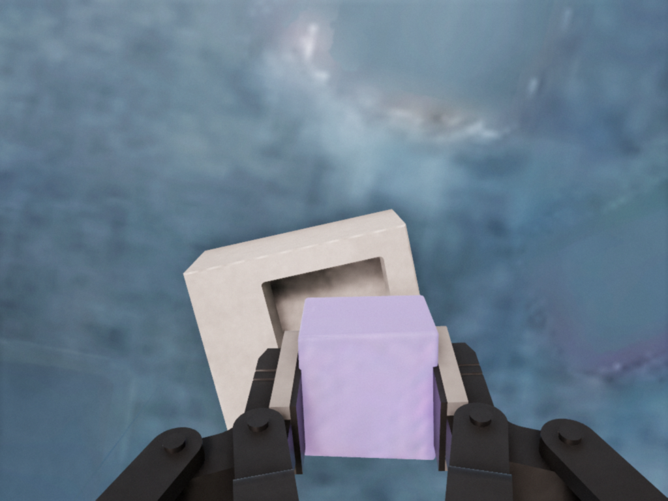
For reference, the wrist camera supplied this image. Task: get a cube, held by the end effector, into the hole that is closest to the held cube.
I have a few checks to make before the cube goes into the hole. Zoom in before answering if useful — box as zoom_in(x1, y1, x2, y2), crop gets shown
zoom_in(170, 190, 480, 500)
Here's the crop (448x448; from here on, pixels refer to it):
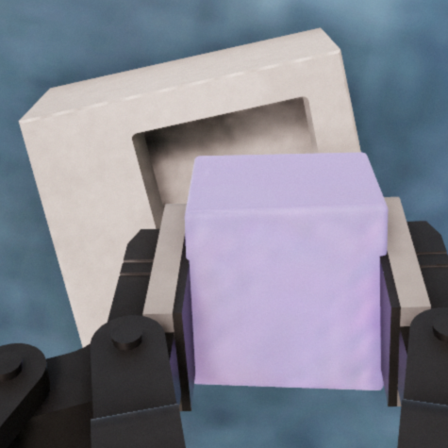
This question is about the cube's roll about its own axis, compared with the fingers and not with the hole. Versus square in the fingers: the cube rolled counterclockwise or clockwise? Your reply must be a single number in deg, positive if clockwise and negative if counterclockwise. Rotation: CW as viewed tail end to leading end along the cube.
0
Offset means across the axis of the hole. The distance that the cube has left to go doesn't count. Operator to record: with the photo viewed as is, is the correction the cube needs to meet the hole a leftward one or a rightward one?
Leftward
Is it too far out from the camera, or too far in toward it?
Too far out from the camera, 3.4 mm.
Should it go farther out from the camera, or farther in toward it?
Farther in toward the camera, 3.4 mm.
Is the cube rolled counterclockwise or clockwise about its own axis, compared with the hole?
clockwise
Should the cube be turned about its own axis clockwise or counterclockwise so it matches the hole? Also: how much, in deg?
counterclockwise, 10°
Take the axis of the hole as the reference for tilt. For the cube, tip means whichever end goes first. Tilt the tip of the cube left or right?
Left
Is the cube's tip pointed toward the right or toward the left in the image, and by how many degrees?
Toward the right, 4°
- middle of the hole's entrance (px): (237, 196)
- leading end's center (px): (282, 230)
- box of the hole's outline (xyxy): [130, 95, 340, 292]
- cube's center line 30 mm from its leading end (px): (284, 287)
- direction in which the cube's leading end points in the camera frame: [0.04, -0.20, 0.98]
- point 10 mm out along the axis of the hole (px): (238, 210)
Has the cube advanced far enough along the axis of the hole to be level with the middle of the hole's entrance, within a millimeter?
no
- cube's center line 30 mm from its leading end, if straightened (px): (294, 287)
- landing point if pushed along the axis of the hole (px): (277, 204)
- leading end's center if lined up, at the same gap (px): (239, 221)
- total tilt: 4°
